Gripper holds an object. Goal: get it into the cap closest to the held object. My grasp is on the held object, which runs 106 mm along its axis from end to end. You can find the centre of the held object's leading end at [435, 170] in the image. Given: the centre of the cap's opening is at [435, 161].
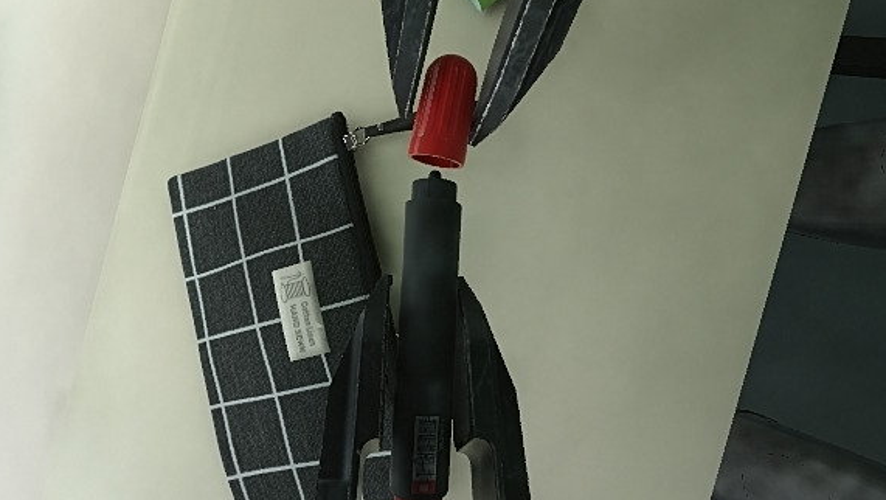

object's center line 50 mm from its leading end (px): [427, 320]
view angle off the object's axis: 71°
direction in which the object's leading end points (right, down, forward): [0.05, -0.99, 0.14]
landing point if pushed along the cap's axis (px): [437, 161]
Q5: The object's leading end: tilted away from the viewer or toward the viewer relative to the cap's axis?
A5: away
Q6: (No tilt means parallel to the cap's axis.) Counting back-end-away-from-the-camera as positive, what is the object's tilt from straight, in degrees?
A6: -10 degrees
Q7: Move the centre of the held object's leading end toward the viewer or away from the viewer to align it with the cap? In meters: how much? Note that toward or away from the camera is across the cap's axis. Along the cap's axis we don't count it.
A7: Can't tell exactly from this view: somewhere between 0.0020 m toward and 0.0100 m away. A closer look or another angle would help.
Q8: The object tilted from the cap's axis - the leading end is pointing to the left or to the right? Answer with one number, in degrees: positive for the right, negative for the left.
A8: -8
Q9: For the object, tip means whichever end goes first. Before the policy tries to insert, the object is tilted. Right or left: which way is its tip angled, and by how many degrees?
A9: Left, 8 degrees
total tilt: 12°
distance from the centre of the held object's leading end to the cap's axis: 0.0005 m
